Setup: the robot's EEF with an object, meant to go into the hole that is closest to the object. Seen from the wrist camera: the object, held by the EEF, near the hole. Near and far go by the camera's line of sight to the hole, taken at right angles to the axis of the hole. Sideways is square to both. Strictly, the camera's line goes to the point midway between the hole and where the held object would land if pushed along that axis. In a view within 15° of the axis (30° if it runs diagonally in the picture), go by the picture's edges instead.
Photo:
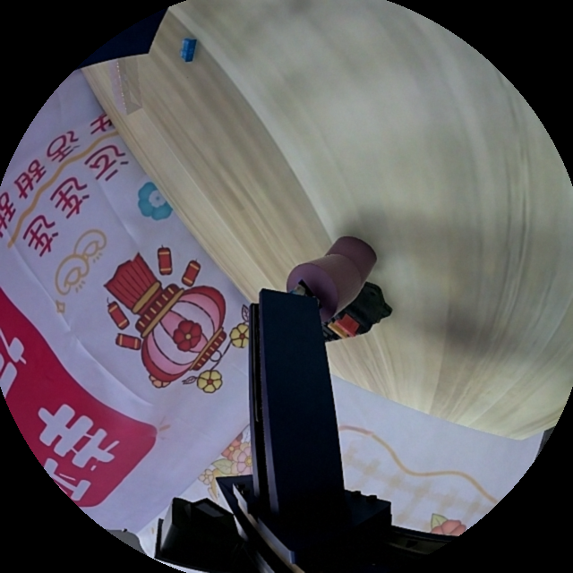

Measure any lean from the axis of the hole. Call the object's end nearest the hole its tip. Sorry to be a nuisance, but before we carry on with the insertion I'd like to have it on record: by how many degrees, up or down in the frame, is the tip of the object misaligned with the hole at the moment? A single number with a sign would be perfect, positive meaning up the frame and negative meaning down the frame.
+22°
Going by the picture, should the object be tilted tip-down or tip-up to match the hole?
tip-down
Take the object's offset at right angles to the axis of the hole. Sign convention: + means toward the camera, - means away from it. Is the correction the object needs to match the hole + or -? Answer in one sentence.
The correction is -.
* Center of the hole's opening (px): x=310, y=294
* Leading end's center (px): x=309, y=292
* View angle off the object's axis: 47 degrees
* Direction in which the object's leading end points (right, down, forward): [0.46, -0.61, 0.65]
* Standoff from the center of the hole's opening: 2.4 mm
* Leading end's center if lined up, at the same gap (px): x=307, y=296
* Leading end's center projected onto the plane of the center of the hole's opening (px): x=312, y=291
